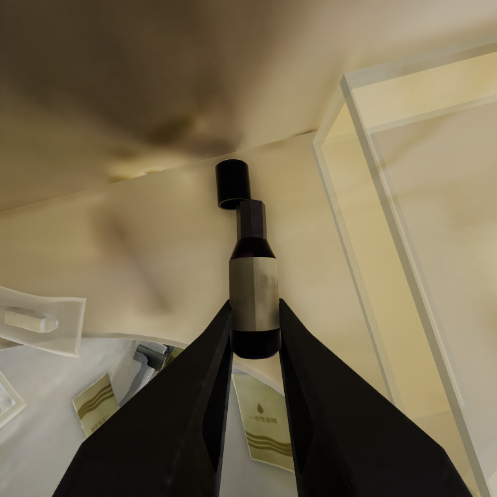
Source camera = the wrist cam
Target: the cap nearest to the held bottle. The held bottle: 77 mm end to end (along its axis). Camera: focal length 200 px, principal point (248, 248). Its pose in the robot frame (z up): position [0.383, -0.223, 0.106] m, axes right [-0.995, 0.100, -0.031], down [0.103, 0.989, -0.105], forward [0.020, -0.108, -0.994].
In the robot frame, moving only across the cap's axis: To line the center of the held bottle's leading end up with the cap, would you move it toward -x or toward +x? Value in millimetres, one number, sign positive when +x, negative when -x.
+9.3

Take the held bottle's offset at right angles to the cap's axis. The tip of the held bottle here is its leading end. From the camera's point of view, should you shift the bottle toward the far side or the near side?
The far side

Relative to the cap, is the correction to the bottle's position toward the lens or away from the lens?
Away from the lens

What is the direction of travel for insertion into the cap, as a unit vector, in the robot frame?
[0.00, -1.00, -0.01]

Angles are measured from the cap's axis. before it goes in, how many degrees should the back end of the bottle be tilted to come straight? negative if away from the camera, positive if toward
-6°

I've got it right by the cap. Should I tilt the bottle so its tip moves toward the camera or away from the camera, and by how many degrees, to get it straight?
Tip toward the camera, 6°

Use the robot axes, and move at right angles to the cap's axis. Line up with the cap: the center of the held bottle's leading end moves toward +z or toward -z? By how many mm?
7.2 mm -z

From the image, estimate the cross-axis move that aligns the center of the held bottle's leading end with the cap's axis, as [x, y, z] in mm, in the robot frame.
[9.3, 0.1, -7.2]

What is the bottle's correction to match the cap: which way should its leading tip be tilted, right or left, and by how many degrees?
Left, 4 degrees

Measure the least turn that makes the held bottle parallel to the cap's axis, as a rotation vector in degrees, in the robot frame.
[-6, 0, 4]

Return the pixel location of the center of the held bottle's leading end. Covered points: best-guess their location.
(250, 205)

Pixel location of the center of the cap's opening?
(235, 204)

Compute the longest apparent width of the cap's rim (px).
29

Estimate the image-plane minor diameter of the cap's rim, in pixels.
10

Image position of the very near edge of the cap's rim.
(233, 199)

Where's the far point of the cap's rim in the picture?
(236, 209)

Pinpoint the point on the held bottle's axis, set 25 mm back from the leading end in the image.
(252, 248)

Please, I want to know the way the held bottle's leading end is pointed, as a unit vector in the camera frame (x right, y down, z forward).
[-0.03, -0.98, 0.22]

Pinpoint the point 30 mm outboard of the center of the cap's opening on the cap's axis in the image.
(239, 253)

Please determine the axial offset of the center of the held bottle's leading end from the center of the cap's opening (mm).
4.2

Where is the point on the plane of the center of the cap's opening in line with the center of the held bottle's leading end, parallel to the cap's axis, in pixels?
(250, 198)
